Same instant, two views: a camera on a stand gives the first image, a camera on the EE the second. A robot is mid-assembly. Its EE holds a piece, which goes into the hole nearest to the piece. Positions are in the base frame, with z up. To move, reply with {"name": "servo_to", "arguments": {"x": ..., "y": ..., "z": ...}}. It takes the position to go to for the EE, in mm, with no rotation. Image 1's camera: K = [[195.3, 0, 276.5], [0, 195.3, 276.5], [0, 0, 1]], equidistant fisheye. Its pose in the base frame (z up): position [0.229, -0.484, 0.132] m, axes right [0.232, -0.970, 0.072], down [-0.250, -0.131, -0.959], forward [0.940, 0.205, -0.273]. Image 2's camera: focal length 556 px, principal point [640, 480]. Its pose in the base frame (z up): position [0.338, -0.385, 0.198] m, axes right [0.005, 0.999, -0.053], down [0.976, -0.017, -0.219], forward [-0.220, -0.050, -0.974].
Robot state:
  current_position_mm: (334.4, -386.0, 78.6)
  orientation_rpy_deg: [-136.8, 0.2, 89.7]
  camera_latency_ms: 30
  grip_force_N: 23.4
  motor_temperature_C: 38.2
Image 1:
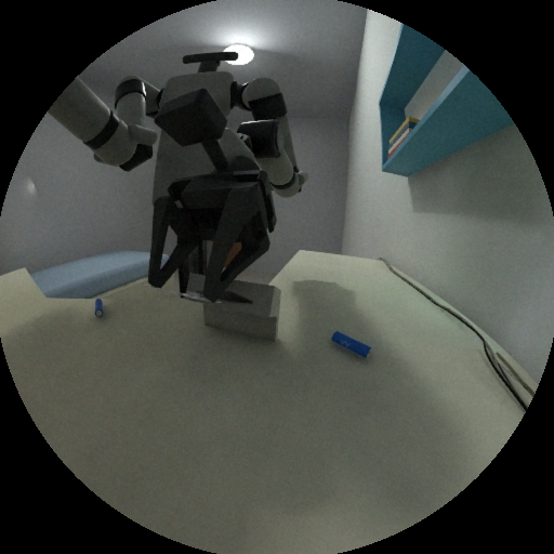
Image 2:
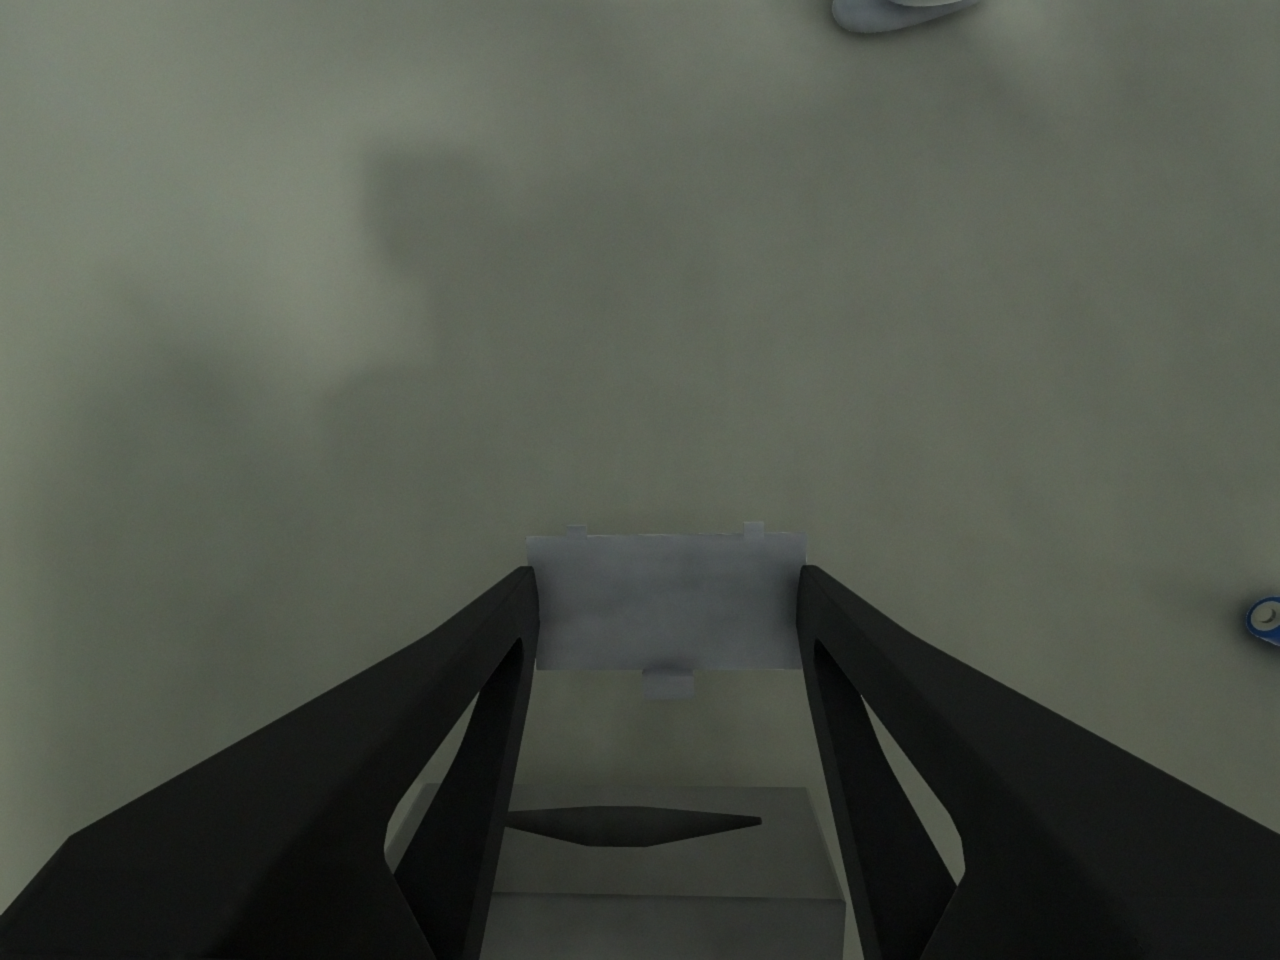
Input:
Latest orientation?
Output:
[-136.8, 0.2, 89.7]

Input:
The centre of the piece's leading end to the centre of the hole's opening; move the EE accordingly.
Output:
{"name": "servo_to", "arguments": {"x": 363.2, "y": -397.6, "z": 71.1}}
